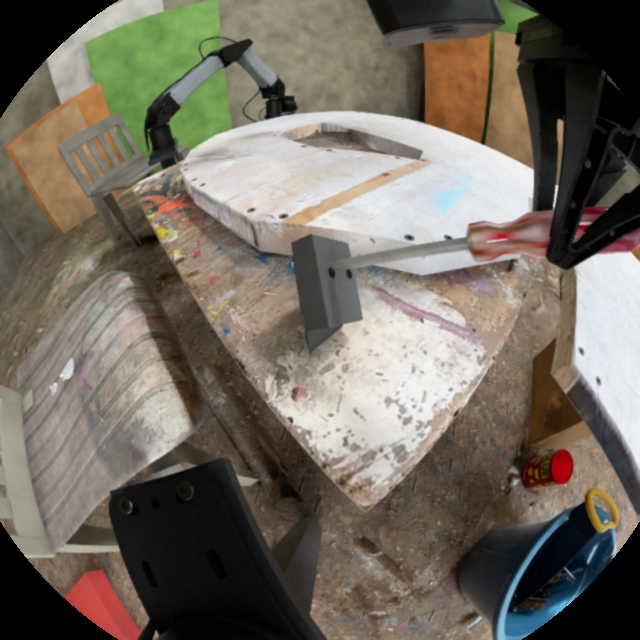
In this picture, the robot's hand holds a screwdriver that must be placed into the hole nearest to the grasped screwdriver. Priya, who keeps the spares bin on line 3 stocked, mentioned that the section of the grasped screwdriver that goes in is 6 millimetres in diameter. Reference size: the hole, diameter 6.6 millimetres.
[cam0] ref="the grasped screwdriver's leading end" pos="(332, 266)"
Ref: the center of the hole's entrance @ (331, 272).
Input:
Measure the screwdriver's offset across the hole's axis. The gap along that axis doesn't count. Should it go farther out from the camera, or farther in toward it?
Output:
Farther out from the camera, 2 mm.

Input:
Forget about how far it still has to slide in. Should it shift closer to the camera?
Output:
No

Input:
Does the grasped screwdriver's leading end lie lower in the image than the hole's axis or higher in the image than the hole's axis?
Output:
higher

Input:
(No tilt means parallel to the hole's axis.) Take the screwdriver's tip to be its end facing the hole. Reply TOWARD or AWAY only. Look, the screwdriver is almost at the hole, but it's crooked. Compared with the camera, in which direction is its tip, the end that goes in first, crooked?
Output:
TOWARD

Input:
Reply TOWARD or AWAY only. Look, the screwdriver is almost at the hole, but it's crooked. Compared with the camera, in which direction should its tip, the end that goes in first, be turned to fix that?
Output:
AWAY
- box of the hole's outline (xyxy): [328, 267, 335, 278]
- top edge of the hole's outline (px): (330, 267)
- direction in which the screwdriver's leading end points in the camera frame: [-0.84, 0.08, 0.53]
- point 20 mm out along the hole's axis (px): (362, 263)
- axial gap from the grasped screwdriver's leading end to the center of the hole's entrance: 3 mm
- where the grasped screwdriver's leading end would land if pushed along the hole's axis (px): (328, 268)
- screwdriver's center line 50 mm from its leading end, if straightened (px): (419, 241)
